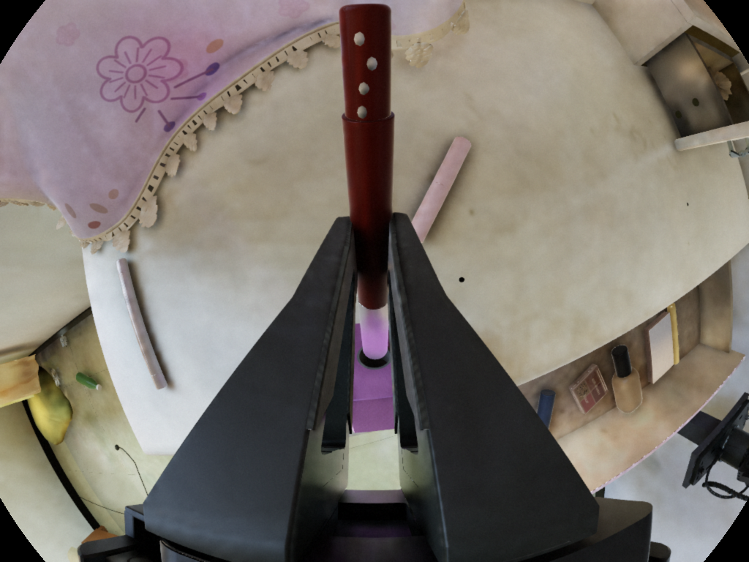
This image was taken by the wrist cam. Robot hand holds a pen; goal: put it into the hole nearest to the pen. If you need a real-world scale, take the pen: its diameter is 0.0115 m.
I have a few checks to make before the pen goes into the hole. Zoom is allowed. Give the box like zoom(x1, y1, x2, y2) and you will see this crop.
zoom(300, 240, 430, 370)
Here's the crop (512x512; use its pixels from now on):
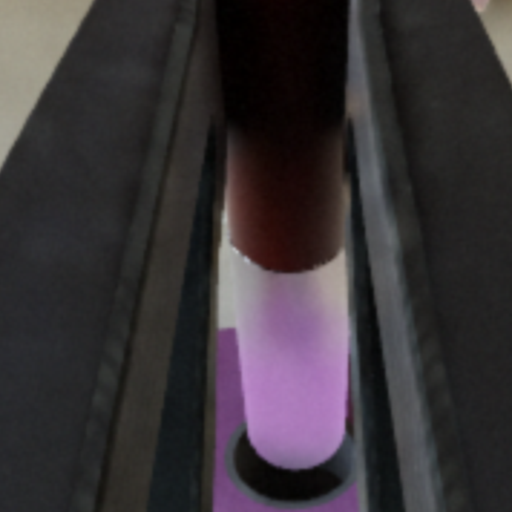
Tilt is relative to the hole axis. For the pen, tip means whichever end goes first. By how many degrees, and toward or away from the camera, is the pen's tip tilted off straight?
15 degrees, away from the camera.
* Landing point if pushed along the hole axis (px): [297, 455]
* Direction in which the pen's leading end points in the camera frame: [0.02, 0.64, 0.77]
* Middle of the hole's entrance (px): [294, 454]
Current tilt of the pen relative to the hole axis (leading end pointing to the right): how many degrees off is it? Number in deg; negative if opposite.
0
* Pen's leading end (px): [296, 428]
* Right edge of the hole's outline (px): [355, 451]
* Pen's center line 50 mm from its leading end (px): [287, 157]
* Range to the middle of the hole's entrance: 14.5 cm
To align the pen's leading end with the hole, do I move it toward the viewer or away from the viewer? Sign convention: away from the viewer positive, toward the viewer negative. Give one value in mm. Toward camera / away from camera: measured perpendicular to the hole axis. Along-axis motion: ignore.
0
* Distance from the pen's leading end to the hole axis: 0 mm
